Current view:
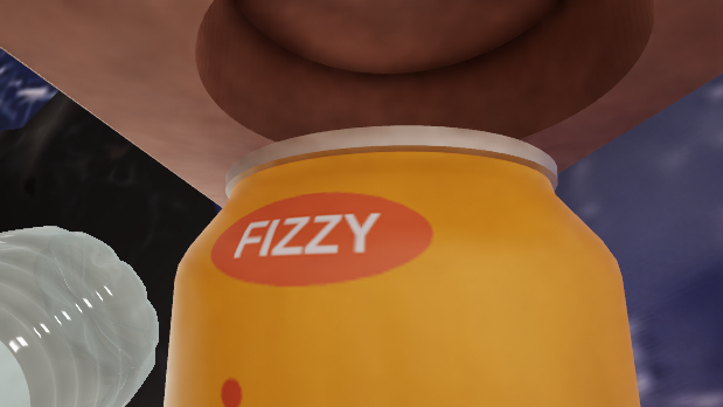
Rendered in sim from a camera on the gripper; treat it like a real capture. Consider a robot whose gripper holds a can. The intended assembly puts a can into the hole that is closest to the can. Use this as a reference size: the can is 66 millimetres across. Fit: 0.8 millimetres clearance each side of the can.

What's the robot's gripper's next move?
Move the can 0.42 cm to the right and 0.57 cm toward the viewer. Then push it straight in.
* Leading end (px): (385, 188)
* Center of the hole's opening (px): (407, 93)
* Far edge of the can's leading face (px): (389, 217)
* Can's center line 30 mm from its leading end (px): (389, 367)
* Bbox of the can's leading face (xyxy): [226, 124, 556, 217]
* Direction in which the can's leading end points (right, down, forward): [0.00, -0.98, 0.21]
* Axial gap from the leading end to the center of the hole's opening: 1.49 cm
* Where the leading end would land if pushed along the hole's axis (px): (383, 110)
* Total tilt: 0°
